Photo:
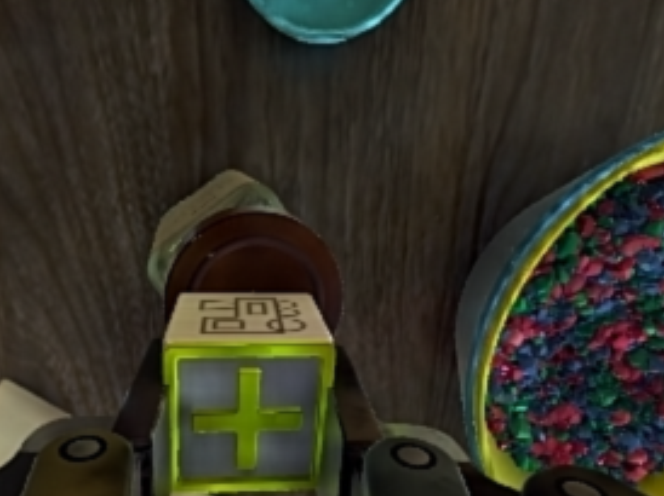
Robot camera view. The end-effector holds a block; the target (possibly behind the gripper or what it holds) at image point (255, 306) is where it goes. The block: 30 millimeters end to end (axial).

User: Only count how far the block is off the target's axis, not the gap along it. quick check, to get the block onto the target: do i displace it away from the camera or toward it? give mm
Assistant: toward the camera, 6.4 mm
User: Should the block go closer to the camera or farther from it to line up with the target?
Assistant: Closer
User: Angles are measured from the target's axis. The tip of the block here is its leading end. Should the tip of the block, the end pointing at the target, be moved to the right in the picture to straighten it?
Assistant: No
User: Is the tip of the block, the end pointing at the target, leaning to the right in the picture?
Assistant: Yes
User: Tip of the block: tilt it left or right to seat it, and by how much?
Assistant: Left by 5°
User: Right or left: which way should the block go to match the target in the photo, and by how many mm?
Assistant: Right, 6.3 mm
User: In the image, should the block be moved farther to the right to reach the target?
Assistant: Yes
